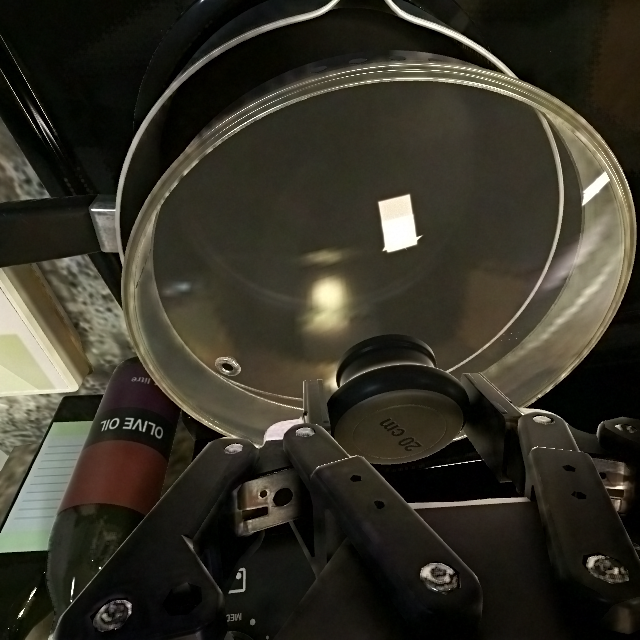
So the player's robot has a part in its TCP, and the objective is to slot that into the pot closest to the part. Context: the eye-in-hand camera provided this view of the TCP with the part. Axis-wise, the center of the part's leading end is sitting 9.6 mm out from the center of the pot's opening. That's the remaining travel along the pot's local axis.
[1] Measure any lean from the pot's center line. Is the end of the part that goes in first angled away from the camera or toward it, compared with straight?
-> toward
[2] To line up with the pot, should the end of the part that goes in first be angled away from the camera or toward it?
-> away
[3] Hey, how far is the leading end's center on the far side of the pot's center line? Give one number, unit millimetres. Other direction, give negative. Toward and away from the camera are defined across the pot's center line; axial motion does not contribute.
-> 8.1
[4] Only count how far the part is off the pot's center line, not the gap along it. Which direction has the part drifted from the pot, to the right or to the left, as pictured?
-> It has drifted to the right.
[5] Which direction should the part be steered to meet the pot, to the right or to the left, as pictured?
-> It should be steered to the left.
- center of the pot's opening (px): (341, 266)
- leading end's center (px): (366, 287)
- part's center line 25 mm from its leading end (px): (374, 323)
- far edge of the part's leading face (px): (386, 407)
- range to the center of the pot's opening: 21.7 cm
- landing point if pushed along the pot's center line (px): (364, 275)
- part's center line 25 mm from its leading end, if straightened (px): (374, 322)
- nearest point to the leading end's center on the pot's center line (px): (343, 277)
